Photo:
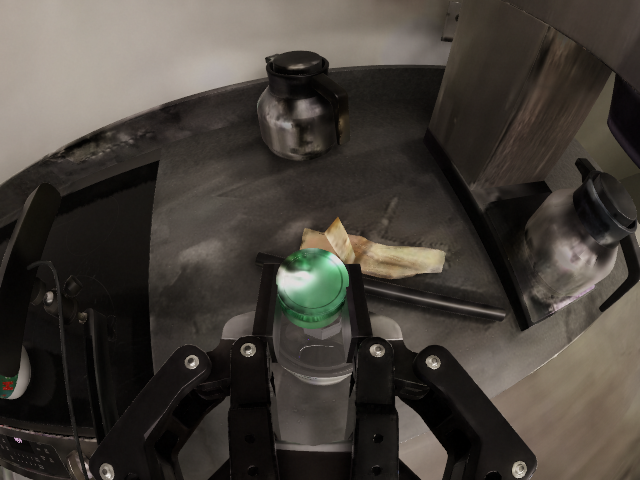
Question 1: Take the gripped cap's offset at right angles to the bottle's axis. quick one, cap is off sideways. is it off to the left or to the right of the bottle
to the left
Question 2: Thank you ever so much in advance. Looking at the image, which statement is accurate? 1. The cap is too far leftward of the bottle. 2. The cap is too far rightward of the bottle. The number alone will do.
1
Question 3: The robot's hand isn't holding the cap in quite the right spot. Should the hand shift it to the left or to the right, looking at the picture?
It should shift it to the right.
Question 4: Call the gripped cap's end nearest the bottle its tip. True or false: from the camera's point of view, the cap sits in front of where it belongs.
False
